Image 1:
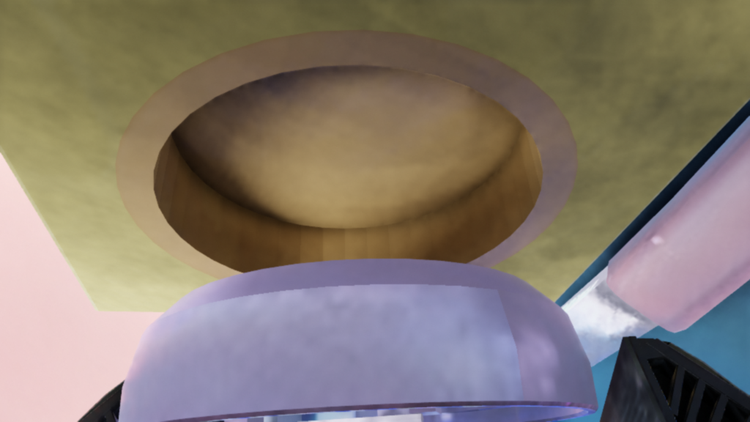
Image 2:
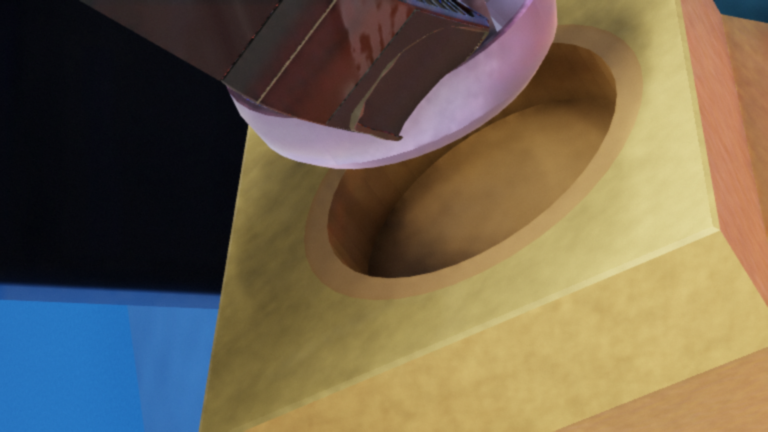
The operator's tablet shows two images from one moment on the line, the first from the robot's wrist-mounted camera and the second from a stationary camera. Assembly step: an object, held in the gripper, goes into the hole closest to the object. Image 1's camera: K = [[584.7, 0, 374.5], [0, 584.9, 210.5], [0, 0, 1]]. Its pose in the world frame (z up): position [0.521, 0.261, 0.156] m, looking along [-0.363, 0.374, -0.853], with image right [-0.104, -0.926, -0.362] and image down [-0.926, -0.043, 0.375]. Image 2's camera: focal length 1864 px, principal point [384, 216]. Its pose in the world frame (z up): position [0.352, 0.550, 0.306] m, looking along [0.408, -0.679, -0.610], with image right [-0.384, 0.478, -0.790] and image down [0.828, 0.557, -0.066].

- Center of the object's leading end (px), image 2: [411, 81]
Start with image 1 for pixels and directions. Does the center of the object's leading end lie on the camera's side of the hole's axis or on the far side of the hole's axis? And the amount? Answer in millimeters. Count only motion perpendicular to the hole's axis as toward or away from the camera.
Camera's side, 1 mm
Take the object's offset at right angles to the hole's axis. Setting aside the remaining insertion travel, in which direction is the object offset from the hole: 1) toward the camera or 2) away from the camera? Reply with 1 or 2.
1
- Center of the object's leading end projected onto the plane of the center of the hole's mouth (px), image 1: [353, 204]
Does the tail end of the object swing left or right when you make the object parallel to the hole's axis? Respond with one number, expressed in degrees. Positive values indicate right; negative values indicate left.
0
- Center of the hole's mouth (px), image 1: [351, 206]
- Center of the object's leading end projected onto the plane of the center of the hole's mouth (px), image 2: [464, 156]
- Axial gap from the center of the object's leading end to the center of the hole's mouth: 20 mm
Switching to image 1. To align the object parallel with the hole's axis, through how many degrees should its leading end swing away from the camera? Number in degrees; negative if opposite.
10
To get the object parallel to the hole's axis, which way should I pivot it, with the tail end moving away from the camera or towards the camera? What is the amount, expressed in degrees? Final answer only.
Towards, 10°
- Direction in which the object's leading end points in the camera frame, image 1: [-0.05, -0.92, 0.39]
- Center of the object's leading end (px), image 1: [357, 314]
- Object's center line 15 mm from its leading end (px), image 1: [361, 417]
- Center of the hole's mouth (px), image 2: [467, 155]
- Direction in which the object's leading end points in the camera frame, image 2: [0.36, 0.76, 0.54]
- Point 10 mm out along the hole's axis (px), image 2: [442, 119]
